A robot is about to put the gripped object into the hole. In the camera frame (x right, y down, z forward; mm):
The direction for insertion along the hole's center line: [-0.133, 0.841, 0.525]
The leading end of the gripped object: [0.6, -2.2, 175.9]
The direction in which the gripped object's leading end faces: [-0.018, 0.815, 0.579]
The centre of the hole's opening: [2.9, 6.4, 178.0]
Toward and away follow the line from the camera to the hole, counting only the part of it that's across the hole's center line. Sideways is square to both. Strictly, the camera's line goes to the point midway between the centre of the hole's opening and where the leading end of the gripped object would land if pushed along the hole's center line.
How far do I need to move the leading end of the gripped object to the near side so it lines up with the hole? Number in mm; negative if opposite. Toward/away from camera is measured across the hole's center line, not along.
2
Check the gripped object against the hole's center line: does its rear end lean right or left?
Left
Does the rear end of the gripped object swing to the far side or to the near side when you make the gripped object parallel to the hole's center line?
Far side
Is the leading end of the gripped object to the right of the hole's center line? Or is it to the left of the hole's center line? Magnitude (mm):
Left, 4 mm
